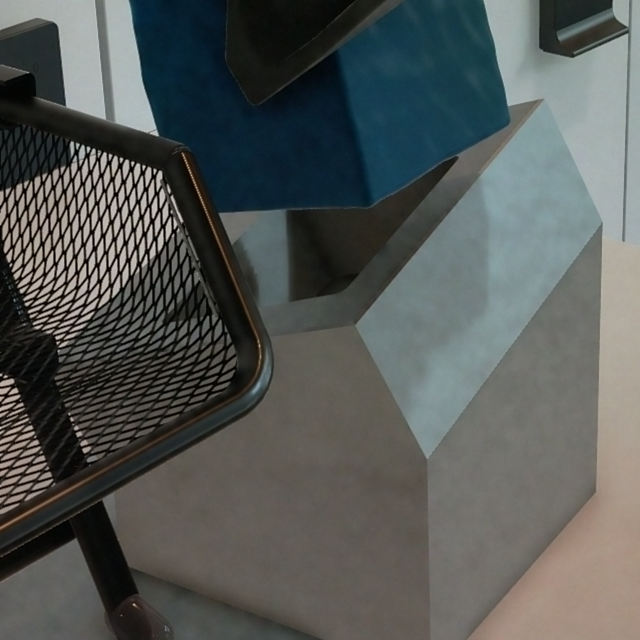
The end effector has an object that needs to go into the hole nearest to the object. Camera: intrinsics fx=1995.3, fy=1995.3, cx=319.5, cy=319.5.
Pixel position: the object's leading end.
(344, 168)
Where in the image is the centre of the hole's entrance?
(310, 238)
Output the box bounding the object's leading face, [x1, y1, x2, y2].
[172, 122, 516, 214]
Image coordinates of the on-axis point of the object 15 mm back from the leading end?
(330, 107)
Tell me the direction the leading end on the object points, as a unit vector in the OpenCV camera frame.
[0.23, 0.92, 0.32]
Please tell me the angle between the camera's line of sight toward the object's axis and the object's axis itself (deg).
75.3
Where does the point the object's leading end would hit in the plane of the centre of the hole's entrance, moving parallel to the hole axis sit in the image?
(377, 230)
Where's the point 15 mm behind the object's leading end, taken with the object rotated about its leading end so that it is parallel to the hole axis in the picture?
(316, 114)
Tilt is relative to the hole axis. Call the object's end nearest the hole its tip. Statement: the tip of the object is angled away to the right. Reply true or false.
false
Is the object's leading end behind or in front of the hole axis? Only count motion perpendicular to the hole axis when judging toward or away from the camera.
in front
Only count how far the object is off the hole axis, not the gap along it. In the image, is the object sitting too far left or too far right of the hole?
Right
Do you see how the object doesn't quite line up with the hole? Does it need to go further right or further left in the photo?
It needs to go further left.
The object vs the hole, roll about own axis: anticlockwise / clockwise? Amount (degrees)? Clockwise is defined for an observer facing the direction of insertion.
2.6° clockwise
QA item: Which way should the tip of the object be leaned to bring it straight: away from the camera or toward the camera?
The tip should be leaned 3.2° away from the camera.
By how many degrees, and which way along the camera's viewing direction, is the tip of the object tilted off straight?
3.2° toward the camera
